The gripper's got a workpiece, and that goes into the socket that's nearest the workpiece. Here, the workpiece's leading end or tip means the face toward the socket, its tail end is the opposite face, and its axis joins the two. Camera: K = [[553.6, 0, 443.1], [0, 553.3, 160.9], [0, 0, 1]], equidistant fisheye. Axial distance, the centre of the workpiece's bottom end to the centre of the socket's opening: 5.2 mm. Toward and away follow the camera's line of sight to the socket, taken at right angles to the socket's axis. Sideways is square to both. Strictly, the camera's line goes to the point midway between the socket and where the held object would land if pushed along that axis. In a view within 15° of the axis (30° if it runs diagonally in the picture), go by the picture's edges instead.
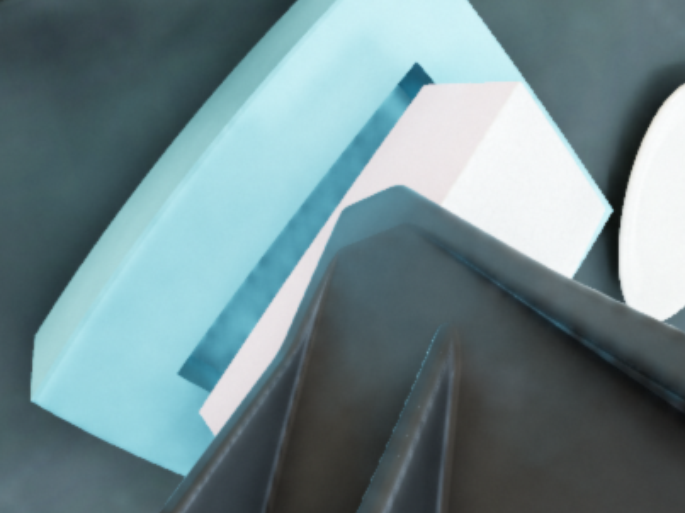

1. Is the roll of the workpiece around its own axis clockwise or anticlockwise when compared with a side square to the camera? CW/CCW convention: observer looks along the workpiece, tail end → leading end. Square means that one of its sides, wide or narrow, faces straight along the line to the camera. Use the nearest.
clockwise

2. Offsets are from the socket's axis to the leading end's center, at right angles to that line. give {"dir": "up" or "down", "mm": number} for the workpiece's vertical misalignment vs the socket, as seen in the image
{"dir": "down", "mm": 2.1}

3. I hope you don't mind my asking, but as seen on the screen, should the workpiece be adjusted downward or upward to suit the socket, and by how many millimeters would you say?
Upward, 2.1 mm

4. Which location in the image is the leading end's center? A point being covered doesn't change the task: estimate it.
(379, 291)

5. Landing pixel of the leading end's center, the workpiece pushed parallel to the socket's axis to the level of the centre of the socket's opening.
(365, 281)

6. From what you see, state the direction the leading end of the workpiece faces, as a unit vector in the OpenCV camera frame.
[-0.65, -0.08, 0.75]

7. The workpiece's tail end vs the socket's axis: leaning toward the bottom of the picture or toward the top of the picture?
up

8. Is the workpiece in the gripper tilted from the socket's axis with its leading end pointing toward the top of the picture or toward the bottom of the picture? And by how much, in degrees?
down, 6 degrees

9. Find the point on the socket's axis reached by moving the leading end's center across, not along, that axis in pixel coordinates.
(377, 276)

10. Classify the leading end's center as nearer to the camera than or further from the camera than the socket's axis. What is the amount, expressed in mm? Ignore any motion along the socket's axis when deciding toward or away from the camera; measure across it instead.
further, 2.2 mm

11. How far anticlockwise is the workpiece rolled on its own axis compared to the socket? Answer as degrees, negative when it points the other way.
0

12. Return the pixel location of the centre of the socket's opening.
(363, 267)

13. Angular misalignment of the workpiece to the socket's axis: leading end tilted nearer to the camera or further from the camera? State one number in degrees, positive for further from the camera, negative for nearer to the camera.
-1

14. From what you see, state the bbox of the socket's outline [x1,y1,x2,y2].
[176, 60, 513, 445]
